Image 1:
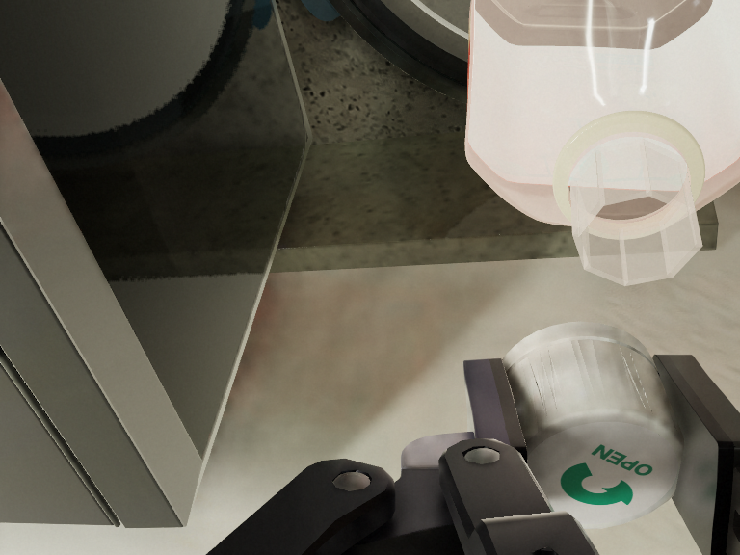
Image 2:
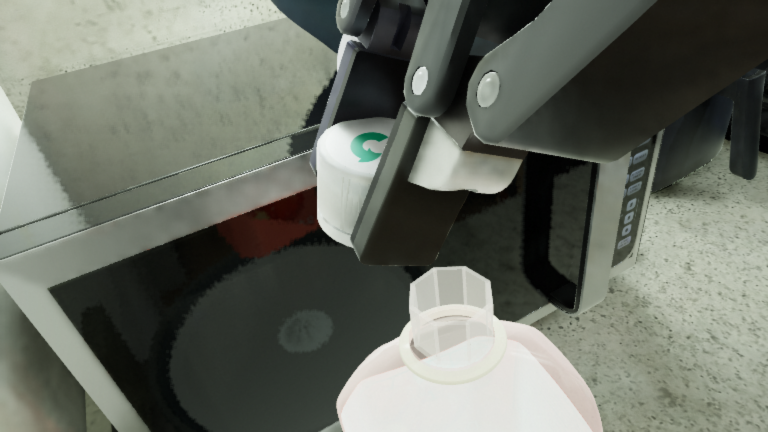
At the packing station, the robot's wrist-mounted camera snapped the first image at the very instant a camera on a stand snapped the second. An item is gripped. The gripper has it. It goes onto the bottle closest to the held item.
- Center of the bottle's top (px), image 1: [637, 240]
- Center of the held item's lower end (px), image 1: [571, 383]
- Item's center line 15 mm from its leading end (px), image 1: [585, 440]
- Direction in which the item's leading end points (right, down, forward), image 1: [0.02, -0.58, 0.81]
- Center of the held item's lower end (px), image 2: [376, 215]
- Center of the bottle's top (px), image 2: [450, 294]
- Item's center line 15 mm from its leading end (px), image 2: [378, 169]
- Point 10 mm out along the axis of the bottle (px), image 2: [448, 268]
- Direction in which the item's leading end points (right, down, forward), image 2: [-0.04, 0.77, 0.64]
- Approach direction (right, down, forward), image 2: [0.13, 0.81, 0.58]
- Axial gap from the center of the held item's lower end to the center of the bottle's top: 26.0 mm
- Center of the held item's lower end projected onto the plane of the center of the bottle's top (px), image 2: [388, 285]
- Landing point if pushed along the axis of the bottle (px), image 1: [568, 290]
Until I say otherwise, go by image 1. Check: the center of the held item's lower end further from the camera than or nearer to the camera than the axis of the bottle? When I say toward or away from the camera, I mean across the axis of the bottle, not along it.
Further
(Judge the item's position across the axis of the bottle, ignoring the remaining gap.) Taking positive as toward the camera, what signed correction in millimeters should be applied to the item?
+12.3 mm
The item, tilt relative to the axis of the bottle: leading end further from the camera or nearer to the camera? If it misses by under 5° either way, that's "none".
Further
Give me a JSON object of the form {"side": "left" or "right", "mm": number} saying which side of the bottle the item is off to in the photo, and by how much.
{"side": "left", "mm": 14.5}
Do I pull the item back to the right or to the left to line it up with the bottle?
right
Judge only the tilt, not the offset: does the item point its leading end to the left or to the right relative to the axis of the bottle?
Left
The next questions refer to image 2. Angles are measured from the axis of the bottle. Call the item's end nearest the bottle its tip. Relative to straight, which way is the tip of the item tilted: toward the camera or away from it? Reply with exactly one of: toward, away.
away
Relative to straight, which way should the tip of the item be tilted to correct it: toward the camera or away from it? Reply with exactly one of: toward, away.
toward
